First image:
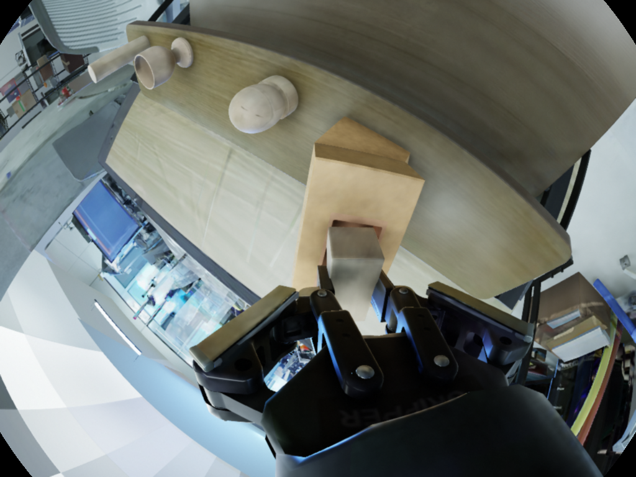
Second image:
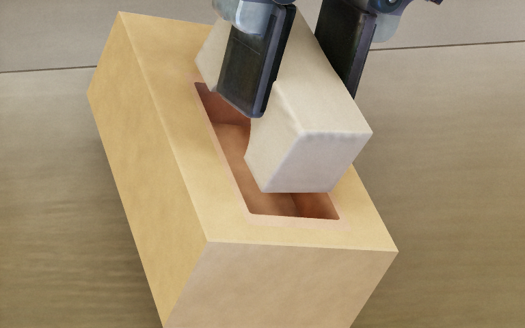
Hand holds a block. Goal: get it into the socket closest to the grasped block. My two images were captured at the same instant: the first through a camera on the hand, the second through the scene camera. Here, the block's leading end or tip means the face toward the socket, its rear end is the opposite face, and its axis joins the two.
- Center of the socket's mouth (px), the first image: [346, 262]
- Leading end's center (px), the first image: [345, 262]
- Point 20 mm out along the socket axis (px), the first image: [349, 281]
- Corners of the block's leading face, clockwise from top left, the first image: [328, 226], [374, 227], [358, 290], [321, 291]
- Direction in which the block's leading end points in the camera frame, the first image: [-0.05, -0.62, 0.78]
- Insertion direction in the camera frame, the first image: [-0.03, -0.55, 0.83]
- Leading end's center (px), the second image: [260, 125]
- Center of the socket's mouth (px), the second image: [264, 148]
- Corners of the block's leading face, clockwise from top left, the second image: [192, 60], [260, 65], [331, 193], [260, 193]
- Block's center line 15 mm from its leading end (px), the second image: [280, 94]
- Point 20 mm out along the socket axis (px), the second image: [287, 103]
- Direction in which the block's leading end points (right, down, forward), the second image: [-0.44, 0.67, 0.60]
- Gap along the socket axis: 6.2 mm
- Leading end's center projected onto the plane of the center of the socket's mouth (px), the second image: [253, 139]
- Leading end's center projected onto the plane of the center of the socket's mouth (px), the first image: [344, 257]
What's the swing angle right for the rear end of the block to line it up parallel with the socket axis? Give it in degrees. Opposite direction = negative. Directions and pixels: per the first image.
0
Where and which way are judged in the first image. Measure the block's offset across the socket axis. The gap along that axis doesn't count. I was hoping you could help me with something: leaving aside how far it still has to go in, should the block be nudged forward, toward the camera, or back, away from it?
back
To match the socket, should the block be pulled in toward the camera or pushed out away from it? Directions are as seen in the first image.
Pushed out
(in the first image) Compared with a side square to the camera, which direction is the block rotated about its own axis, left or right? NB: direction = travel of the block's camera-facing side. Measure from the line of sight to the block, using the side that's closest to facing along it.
Right
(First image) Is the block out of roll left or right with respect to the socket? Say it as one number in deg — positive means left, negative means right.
8
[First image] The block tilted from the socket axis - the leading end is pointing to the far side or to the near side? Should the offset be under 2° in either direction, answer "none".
Near side
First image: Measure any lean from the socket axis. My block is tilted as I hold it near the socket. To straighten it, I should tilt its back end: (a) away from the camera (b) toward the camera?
b
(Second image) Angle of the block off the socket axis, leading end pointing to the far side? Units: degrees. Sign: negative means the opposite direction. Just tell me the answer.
3
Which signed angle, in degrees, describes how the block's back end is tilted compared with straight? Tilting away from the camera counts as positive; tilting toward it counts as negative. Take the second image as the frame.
-3°
